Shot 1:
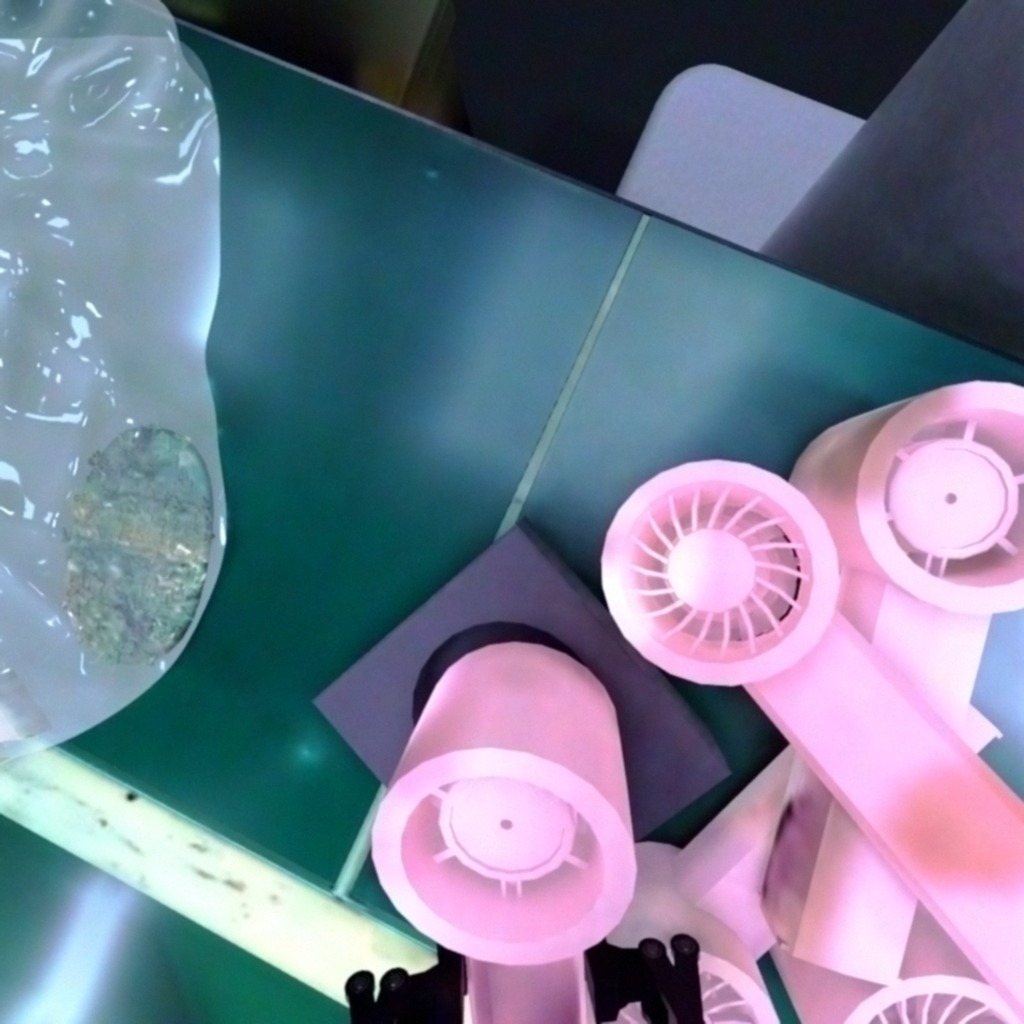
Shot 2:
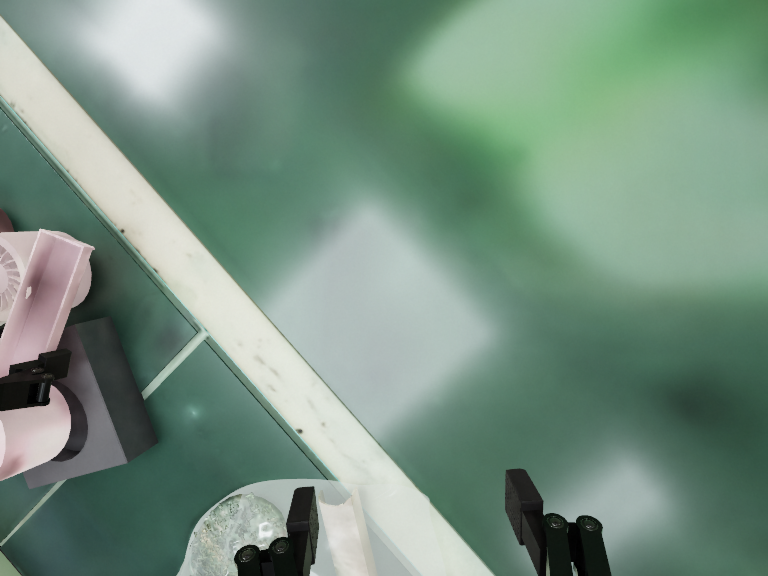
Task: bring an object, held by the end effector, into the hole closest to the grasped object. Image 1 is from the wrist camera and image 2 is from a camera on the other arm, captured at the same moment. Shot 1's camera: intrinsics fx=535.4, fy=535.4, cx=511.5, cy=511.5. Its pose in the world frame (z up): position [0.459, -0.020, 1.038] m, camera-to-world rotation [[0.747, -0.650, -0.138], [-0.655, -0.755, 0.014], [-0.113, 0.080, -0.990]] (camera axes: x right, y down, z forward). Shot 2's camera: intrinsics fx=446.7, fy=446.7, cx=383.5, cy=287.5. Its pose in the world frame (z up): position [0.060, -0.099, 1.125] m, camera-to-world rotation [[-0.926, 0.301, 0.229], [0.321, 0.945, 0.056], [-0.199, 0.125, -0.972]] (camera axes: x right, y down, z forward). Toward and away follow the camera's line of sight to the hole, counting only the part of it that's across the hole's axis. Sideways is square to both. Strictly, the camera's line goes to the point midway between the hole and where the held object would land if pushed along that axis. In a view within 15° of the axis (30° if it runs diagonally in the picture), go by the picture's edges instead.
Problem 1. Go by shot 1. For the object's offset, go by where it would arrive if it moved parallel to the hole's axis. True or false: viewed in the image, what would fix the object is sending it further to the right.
False
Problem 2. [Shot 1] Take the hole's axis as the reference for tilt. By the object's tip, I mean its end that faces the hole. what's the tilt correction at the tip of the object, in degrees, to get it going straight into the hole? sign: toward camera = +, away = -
-10°
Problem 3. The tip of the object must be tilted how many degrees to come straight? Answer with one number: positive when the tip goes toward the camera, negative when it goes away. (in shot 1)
-10°
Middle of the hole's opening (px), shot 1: [505, 715]
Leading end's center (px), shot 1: [521, 728]
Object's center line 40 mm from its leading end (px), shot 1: [504, 834]
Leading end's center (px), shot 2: [33, 421]
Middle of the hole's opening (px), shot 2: [51, 420]
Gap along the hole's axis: 8.4 mm
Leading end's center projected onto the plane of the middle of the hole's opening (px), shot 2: [44, 416]
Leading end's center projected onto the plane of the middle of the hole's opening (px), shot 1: [523, 716]
